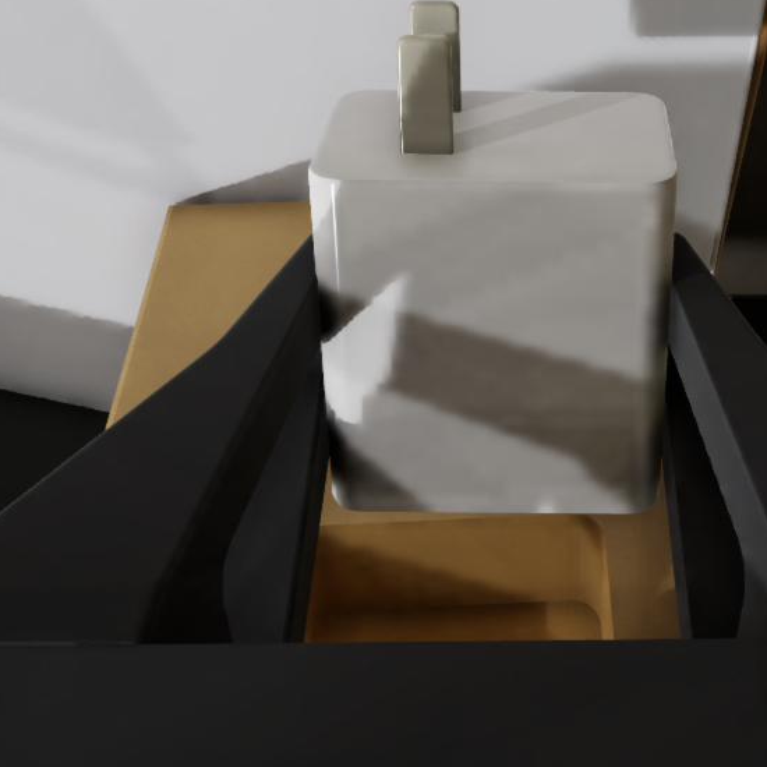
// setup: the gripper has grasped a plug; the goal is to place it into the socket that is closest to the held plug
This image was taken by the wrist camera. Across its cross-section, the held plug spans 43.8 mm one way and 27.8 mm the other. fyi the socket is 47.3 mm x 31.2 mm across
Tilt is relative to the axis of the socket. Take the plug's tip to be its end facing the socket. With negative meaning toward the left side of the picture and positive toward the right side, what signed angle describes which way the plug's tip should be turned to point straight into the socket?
+2°
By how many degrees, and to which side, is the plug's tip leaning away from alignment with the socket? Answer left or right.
2 degrees, left
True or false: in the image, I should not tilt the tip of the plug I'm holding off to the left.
True
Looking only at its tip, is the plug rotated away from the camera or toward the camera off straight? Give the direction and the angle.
Toward the camera, 14°
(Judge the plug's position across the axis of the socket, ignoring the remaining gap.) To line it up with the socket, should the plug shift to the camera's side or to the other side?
the camera's side
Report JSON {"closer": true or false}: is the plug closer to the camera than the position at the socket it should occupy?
{"closer": false}
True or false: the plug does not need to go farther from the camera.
True
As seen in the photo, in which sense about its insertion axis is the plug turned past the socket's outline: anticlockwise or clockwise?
clockwise
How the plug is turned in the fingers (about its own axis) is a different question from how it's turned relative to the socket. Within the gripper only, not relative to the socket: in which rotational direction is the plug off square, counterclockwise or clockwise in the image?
Clockwise
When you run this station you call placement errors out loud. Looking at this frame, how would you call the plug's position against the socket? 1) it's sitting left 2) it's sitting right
2
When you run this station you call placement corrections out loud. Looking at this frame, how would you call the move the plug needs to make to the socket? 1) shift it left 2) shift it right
1
